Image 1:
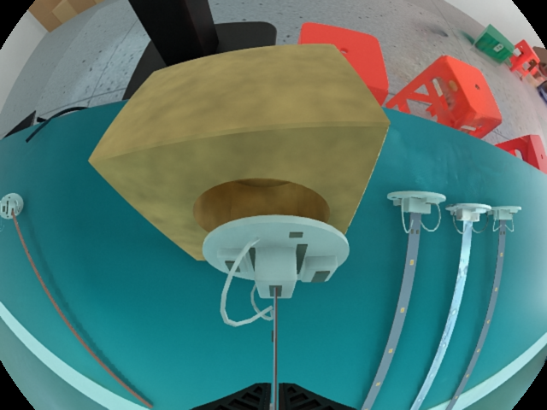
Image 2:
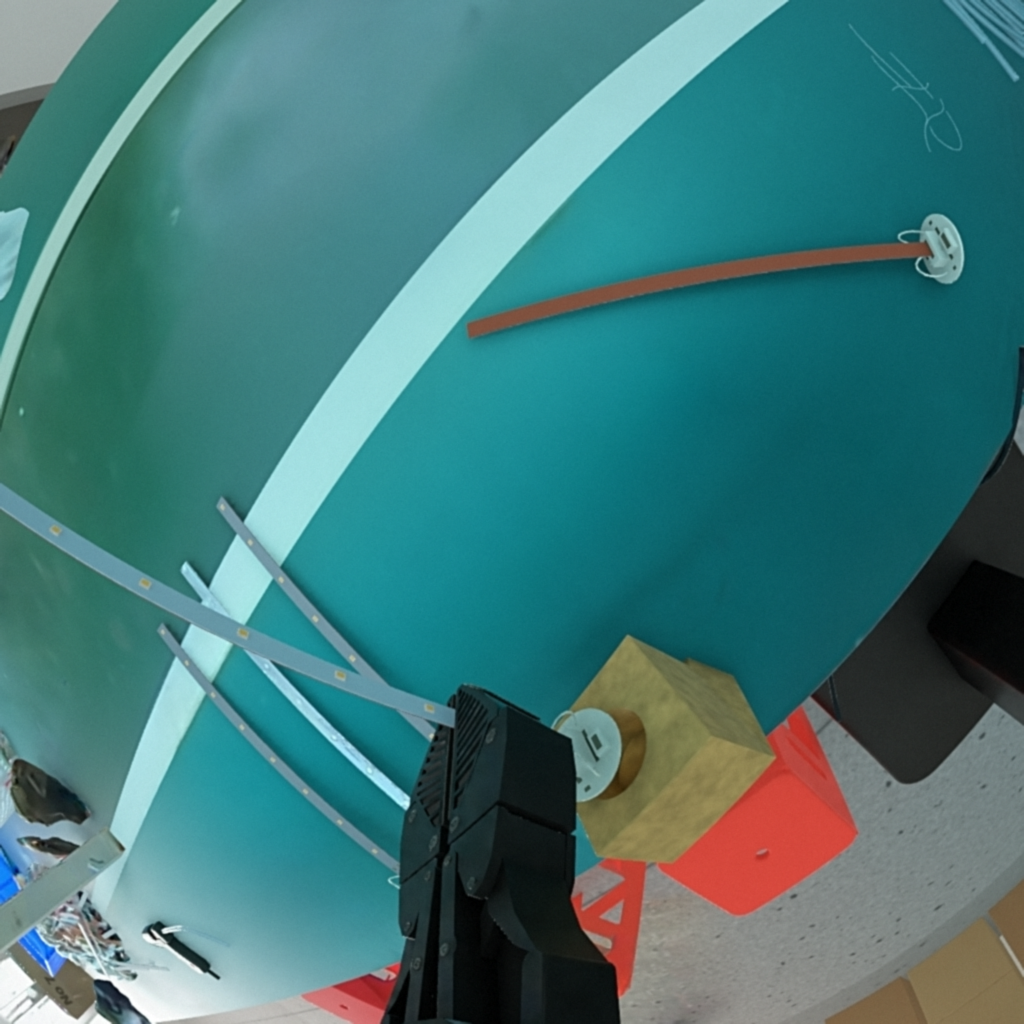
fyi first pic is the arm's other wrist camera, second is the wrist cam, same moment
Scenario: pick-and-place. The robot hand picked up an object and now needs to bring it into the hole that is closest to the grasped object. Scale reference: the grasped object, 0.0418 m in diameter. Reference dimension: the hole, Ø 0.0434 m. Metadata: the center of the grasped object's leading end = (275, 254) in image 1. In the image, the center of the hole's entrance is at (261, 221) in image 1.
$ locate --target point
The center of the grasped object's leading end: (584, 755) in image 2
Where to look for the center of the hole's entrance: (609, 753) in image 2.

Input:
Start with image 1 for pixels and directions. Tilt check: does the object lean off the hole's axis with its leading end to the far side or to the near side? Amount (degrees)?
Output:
Far side, 5.4°
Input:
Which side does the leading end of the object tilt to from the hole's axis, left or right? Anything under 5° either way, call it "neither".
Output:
neither
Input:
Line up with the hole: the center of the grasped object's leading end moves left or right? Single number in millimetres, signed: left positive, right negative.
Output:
4
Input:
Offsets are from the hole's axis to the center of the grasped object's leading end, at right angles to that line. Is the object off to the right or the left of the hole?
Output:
It's off to the right.
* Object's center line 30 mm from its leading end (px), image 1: (275, 360)
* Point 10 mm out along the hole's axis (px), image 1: (260, 250)
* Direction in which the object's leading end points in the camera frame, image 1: [0.01, -0.80, 0.60]
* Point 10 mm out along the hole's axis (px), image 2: (593, 748)
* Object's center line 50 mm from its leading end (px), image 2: (492, 730)
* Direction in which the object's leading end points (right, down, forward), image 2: [0.77, 0.46, 0.43]
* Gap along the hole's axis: 11 mm
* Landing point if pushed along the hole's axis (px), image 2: (603, 760)
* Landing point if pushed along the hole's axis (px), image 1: (275, 219)
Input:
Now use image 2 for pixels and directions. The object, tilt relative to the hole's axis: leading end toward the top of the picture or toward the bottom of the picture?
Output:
Up
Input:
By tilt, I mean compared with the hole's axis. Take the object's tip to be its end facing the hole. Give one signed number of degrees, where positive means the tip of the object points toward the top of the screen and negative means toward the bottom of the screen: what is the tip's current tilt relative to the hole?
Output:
2.3
